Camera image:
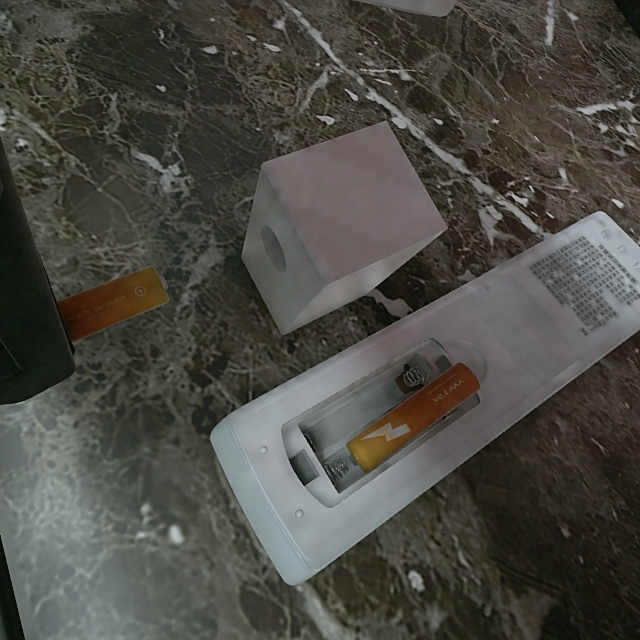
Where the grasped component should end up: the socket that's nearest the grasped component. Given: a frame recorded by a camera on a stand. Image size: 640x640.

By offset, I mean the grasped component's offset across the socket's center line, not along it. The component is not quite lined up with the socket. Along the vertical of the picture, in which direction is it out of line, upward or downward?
Upward
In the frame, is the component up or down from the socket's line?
It's up from the line in the frame.
